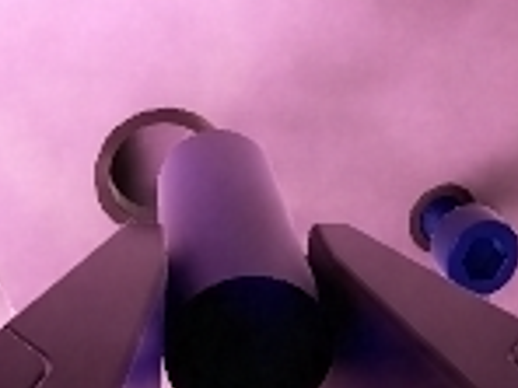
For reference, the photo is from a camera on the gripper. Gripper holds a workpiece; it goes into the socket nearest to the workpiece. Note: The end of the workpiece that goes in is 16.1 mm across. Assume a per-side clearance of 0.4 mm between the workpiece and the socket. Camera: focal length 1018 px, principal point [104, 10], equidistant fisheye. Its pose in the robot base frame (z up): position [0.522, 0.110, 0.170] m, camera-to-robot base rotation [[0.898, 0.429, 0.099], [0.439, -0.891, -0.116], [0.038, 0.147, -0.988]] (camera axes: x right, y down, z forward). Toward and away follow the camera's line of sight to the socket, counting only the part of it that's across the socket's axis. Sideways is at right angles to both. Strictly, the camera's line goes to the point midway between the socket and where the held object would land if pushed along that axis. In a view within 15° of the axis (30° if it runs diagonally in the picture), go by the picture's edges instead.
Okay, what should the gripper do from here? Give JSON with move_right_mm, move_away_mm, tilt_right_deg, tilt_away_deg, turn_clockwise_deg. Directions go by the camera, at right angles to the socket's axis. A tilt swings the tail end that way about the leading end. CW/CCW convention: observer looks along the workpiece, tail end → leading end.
{"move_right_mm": -6.9, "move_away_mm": 3.2, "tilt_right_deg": 4, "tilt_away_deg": 1, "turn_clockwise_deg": 0}
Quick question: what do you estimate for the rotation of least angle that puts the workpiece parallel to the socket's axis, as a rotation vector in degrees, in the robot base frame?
[-3, 3, 0]
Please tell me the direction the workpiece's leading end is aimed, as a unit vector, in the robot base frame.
[0.06, 0.05, -1.00]
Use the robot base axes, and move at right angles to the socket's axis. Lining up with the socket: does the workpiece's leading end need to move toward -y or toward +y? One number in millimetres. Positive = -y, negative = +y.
7.2
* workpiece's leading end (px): [216, 183]
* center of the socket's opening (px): [162, 175]
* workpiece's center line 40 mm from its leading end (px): [242, 311]
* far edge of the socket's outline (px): [181, 222]
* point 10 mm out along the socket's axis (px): [169, 195]
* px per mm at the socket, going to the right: 6.3
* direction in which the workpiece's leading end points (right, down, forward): [0.04, -0.16, 0.99]
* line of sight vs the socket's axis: 19 degrees
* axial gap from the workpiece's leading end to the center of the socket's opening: 21.2 mm
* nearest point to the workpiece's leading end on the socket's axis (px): [177, 221]
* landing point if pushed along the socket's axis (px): [196, 142]
